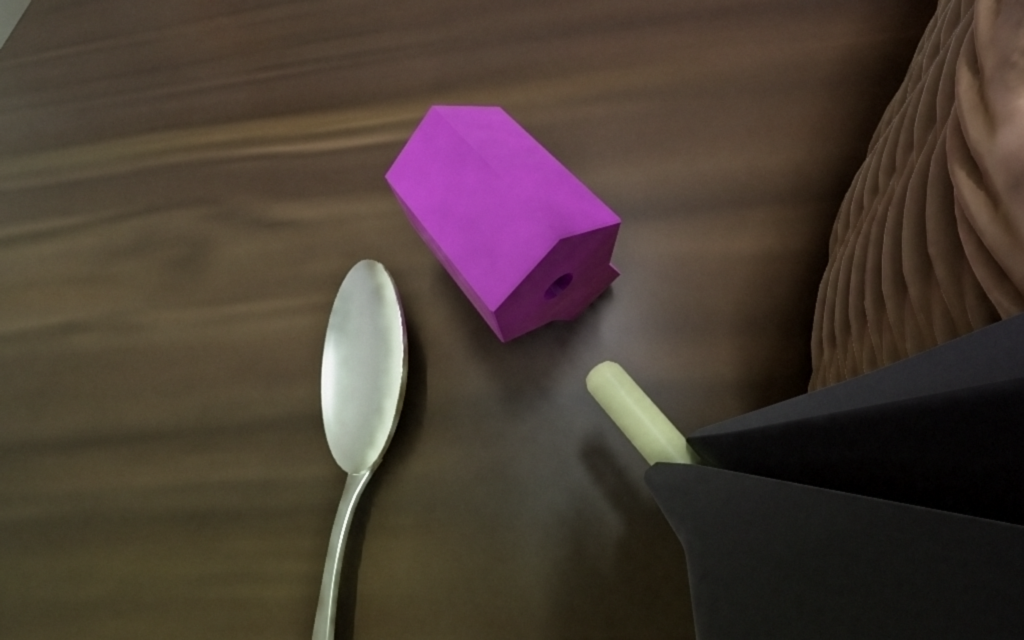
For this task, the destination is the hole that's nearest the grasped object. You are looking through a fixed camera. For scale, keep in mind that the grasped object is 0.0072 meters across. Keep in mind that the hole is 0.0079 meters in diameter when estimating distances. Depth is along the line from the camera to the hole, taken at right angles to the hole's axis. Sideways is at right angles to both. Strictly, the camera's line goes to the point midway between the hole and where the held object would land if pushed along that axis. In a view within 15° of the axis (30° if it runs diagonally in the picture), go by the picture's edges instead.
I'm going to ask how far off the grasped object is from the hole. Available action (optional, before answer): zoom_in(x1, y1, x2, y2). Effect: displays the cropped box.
zoom_in(380, 190, 680, 490)
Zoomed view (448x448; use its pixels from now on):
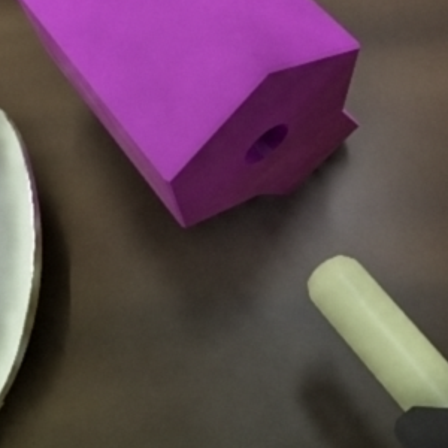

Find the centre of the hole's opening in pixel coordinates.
(266, 144)

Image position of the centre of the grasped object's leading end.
(322, 266)

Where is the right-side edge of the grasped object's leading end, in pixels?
(343, 249)

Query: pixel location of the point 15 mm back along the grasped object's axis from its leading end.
(409, 367)

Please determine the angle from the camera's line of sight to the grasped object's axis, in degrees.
77°

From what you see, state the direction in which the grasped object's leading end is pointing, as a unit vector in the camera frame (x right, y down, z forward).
[-0.56, -0.70, 0.45]

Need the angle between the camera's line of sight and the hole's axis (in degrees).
70°

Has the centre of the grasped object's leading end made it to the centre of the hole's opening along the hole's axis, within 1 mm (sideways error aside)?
No

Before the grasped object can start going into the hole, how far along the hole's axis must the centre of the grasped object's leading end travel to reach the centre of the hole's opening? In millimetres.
18.2 mm

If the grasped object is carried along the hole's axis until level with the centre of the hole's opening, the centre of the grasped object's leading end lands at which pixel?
(233, 163)

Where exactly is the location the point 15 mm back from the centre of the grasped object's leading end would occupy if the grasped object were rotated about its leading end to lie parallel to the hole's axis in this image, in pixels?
(408, 367)

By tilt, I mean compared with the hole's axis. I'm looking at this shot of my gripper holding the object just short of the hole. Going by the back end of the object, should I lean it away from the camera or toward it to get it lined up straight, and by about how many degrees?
Away from the camera, 6°

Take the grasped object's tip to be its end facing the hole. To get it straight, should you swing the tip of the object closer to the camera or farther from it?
closer

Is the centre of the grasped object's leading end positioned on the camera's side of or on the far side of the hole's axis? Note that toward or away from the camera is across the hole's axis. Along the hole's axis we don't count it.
Camera's side

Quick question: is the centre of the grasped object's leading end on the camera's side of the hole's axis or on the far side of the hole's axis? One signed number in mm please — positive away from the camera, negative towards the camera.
-3.1

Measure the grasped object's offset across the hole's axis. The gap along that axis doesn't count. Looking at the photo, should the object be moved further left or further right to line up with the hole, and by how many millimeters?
Further right, 5.1 mm

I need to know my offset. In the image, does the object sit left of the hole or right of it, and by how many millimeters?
Left of it, 5.1 mm
